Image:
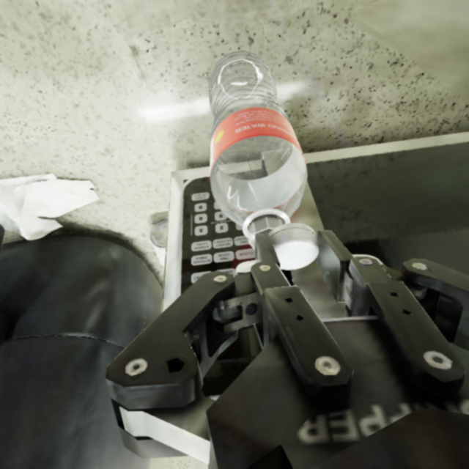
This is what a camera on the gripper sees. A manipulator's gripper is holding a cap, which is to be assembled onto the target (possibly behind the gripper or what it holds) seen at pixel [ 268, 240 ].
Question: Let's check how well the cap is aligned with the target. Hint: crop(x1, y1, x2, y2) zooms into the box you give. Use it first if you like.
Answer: crop(200, 150, 350, 300)
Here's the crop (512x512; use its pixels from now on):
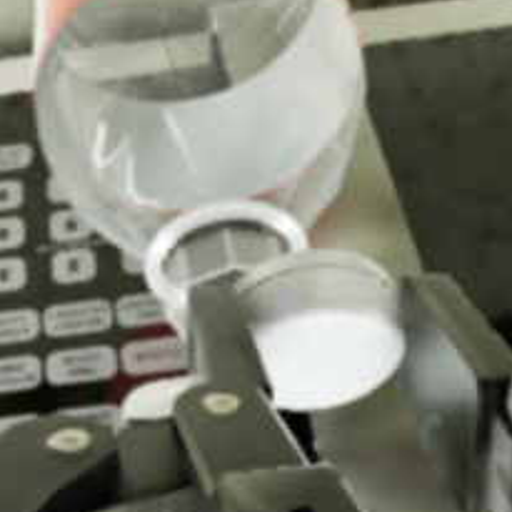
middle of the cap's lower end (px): (305, 305)
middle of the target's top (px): (233, 308)
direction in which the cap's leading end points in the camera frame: [-0.06, -0.77, 0.64]
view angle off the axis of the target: 52.7°
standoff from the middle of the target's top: 4.7 mm
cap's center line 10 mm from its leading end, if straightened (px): (318, 355)
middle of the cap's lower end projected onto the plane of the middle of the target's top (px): (300, 282)
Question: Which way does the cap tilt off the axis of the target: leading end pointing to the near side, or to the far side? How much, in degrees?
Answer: 0.7° to the far side
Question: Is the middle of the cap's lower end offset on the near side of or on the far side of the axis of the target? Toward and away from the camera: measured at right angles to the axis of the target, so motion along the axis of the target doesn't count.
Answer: near side
